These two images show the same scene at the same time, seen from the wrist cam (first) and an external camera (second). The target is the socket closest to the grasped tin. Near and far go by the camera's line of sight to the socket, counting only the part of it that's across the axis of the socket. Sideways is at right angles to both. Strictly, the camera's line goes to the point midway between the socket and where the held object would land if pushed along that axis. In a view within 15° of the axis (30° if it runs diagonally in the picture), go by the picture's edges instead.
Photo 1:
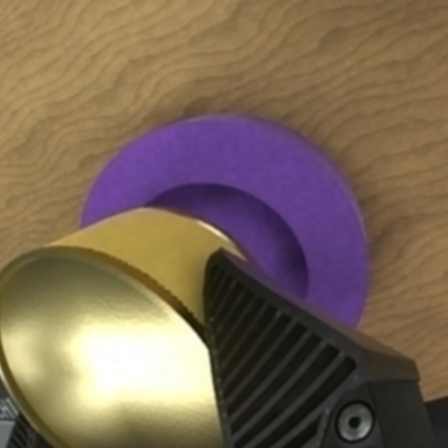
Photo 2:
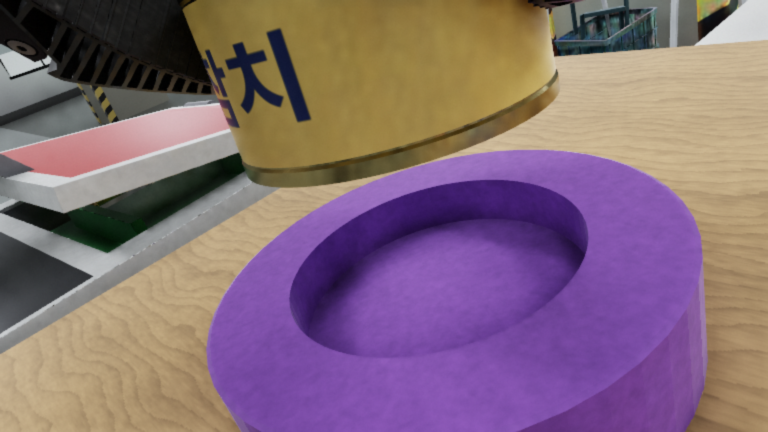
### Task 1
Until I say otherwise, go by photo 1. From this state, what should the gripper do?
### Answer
Swing the grasped tin's rear end 4° to the right, pivoting on its leading end. Shift the grasped tin 4 mm to the right. Then guide it straight in.
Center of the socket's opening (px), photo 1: x=208, y=279
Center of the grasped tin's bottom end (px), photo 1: x=165, y=319
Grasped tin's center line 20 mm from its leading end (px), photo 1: x=131, y=351
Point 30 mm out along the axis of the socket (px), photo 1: x=178, y=320
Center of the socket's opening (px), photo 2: x=430, y=250
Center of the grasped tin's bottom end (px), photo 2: x=397, y=121
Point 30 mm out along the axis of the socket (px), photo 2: x=397, y=145
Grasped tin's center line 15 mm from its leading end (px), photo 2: x=380, y=58
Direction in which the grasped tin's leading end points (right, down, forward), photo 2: [0.27, 0.89, 0.37]
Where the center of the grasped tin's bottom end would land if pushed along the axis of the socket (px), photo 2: x=434, y=242
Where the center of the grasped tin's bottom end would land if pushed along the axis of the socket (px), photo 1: x=201, y=273
